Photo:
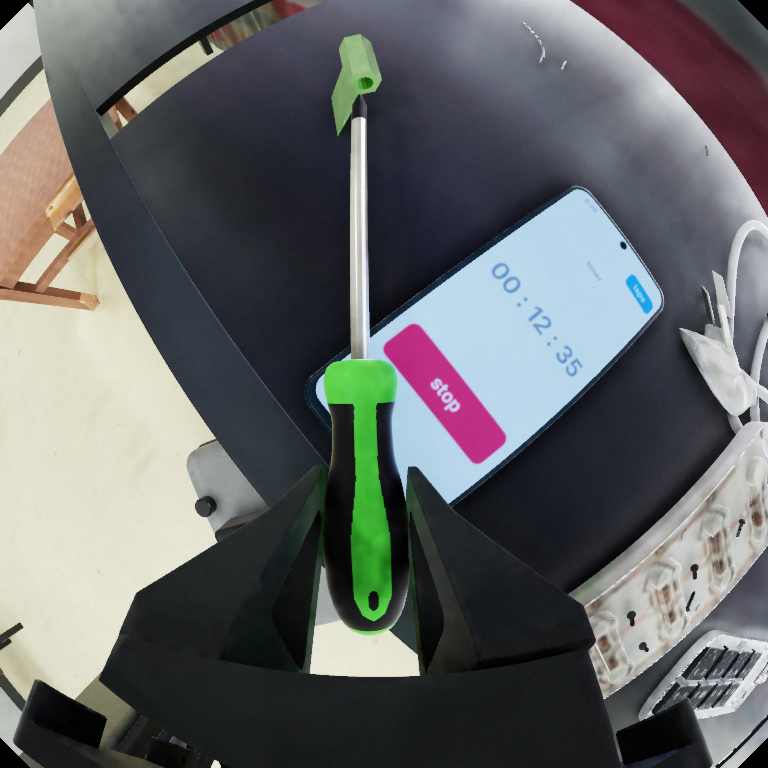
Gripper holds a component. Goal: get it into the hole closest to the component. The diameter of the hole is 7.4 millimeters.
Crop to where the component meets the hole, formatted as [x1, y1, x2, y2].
[320, 50, 420, 150]
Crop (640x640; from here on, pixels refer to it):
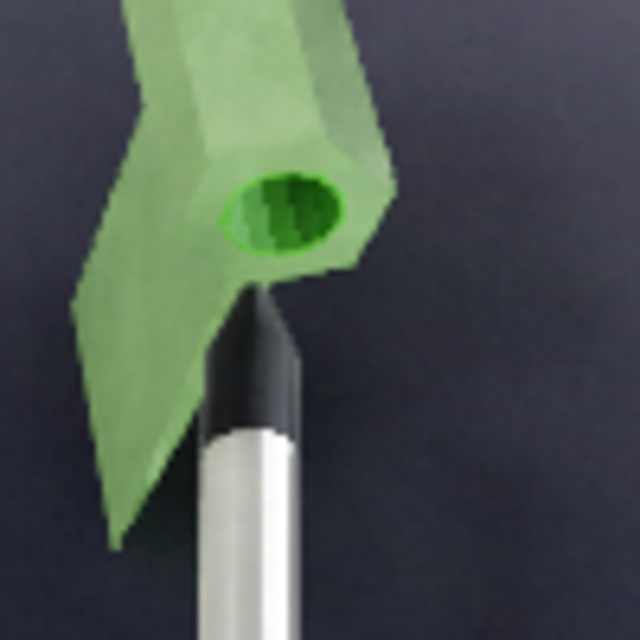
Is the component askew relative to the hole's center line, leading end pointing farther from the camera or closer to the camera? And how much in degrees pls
1 degree farther
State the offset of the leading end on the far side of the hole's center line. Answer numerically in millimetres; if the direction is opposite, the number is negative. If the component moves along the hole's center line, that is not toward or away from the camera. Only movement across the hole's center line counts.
-1
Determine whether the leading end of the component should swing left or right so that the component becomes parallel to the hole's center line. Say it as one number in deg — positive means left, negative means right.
+8
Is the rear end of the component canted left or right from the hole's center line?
left
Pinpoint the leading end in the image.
[252, 289]
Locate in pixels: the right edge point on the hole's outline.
[341, 203]
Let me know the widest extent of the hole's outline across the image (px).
115
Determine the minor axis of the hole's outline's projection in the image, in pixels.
75
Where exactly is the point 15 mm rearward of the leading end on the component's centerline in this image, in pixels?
[250, 449]
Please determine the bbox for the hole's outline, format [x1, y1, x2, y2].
[227, 174, 340, 252]
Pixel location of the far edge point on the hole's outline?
[292, 251]
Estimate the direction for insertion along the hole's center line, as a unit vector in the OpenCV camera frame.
[-0.17, -0.99, 0.00]
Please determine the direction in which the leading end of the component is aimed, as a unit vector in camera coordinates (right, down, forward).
[-0.02, -1.00, 0.01]
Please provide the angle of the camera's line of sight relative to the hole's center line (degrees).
42
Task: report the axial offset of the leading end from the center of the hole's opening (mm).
8
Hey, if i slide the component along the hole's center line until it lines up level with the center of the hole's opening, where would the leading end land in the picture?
[236, 217]
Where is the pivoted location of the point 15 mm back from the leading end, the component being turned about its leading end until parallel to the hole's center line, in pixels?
[288, 447]
